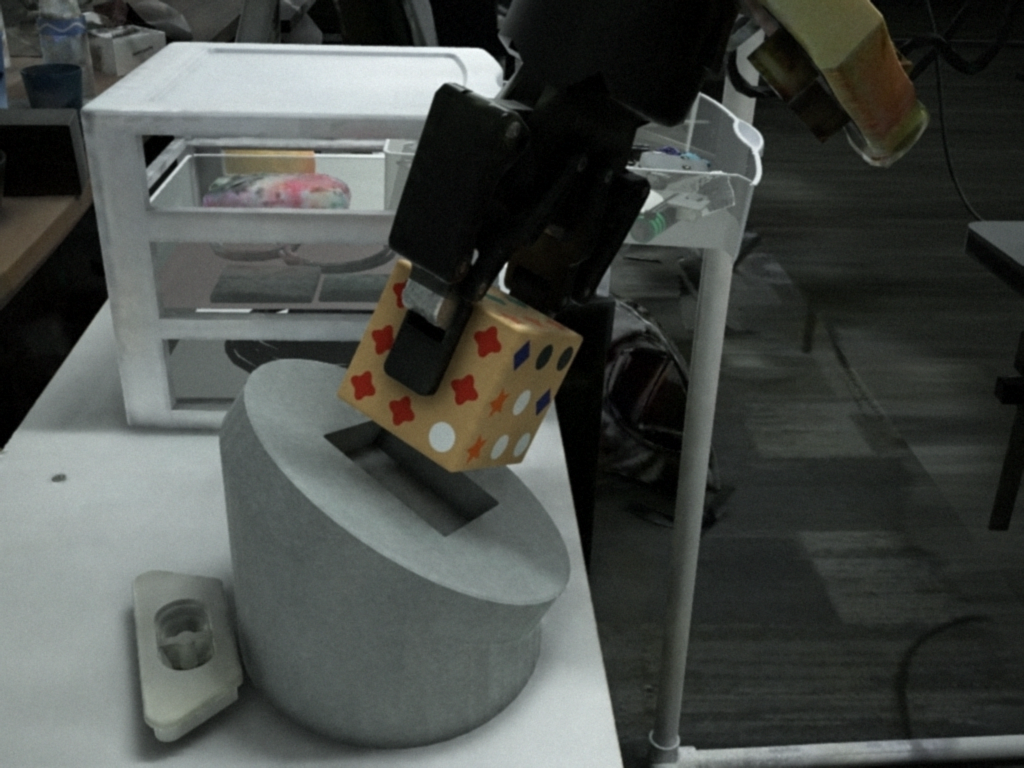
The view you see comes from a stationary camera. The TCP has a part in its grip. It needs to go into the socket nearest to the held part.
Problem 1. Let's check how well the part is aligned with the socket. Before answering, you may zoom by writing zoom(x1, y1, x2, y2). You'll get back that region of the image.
zoom(160, 250, 570, 660)
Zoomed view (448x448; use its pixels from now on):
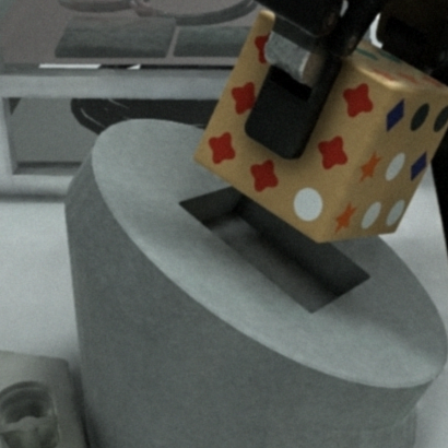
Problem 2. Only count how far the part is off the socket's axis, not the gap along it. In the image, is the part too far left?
Yes
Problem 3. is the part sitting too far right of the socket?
no
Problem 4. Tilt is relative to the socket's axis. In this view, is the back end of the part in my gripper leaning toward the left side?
Yes
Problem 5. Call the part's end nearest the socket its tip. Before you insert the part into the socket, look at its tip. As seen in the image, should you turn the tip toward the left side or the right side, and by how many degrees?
The left side, 8 degrees
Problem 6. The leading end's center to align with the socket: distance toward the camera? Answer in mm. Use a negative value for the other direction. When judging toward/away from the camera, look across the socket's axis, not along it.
-1.5
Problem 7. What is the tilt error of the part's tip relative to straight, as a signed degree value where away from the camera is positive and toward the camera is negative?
-4°
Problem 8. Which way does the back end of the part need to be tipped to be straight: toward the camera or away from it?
The back end needs to be tipped toward the camera.
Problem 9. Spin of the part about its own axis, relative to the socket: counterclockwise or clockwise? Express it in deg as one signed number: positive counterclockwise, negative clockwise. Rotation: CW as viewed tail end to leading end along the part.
-10
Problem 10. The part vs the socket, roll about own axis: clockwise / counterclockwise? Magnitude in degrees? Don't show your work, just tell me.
clockwise, 10°
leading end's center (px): x=296, y=198
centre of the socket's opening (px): x=279, y=241
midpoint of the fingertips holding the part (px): x=312, y=158
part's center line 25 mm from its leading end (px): x=325, y=136
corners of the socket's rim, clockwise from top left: x=176, y=202, x=252, y=179, x=372, y=276, x=311, y=314
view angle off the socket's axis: 67°
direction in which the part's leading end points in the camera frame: [-0.43, 0.88, 0.21]
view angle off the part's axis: 74°
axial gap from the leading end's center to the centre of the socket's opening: 18.0 mm
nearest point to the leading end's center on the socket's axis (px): x=305, y=203
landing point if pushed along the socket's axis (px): x=269, y=237
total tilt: 9°
